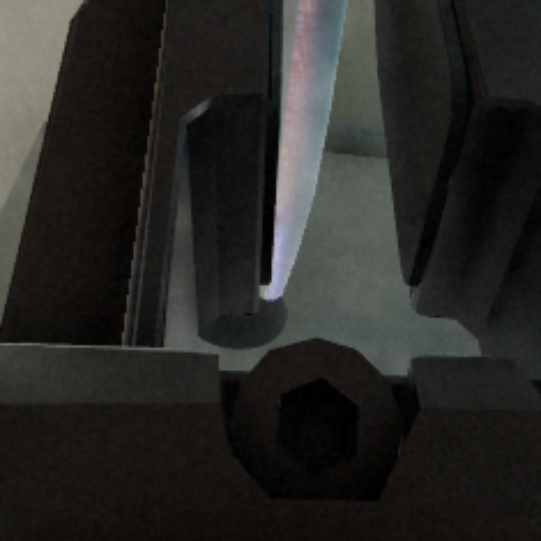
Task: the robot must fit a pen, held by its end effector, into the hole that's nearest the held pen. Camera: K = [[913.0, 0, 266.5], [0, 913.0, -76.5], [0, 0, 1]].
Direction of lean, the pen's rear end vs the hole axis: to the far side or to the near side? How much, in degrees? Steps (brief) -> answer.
If it were straight, the pen would be seen about 50° from end-on
It's seen about 51° from end-on
Its rear end leans 51 - 50 = 1° to the far side, so its leading end points to the near side
So: 1° to the far side
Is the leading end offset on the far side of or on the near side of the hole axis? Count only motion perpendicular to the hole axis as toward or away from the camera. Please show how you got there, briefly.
Leading end at (268, 293), hole at (234, 309)
Gap along the axis ≈ 6.7 mm
Pushed straight in, it lands at (262, 333)
Its miss has a component of 20.3 px to the near side
Scale that way ≈ 5.22 px/mm
Offset = 20.3 / 5.22 = 3.9 mm
So: near side
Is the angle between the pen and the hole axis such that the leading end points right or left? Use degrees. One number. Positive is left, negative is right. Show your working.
Leading end at (268, 293)
30 mm back along its center line: (293, 93)
If it were straight, that would be at (296, 94)
The difference has a component of 3.4 px left
At about 8.11 px/mm, that's 3.4 / 8.11 = 0.4 mm
Its rear end leans asin(0.4 / 30) = 1° that way, so its leading end points right
So: -1
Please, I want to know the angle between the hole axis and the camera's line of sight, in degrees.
49
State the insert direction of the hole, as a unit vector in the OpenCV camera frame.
[-0.12, 0.94, 0.31]
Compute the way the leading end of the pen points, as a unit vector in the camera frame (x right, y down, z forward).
[-0.10, 0.95, 0.30]
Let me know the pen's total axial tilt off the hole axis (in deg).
1
